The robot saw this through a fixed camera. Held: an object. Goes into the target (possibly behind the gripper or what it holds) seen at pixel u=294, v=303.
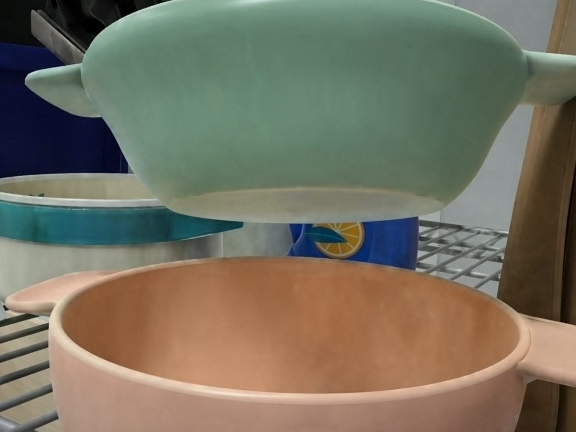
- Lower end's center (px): (306, 209)
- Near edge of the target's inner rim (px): (288, 394)
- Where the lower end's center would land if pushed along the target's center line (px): (303, 290)
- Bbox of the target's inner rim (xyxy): [62, 257, 519, 393]
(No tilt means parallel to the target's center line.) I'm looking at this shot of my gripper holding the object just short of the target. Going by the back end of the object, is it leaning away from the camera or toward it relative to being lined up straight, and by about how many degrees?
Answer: Away from the camera, 15°
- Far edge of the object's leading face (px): (307, 224)
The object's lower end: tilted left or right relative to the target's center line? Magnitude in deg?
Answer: Right, 2°
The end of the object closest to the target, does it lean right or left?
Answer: It leans right.
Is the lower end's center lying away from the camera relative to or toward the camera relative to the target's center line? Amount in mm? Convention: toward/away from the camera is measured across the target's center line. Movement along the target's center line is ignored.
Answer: Away, 13.4 mm
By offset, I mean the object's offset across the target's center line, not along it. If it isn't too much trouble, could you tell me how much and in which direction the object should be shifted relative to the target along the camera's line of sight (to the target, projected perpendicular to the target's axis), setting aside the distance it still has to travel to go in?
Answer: 13.4 mm toward the camera
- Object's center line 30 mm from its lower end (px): (306, 105)
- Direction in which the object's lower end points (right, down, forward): [0.00, 0.99, -0.14]
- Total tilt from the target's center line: 16°
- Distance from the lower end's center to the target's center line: 13.6 mm
